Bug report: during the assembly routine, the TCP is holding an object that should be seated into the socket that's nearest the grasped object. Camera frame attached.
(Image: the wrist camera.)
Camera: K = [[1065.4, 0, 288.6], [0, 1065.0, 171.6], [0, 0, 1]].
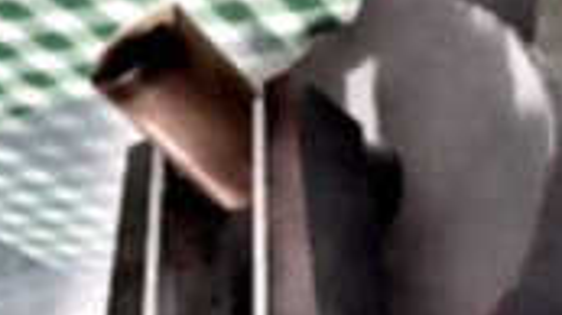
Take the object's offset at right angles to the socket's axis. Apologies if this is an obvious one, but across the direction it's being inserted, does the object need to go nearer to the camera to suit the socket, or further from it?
nearer
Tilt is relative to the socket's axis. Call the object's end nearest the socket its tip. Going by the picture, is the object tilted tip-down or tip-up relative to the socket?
tip-down
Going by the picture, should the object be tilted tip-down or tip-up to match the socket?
tip-up
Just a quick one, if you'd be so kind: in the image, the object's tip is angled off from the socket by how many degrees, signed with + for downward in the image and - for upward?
+14.1°
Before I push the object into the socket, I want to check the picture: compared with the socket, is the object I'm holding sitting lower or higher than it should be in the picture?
lower
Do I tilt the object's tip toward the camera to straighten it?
No.
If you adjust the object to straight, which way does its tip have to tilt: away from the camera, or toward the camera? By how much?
Away from the camera, 7.5 degrees
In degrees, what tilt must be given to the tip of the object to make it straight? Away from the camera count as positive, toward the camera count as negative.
+7.5°
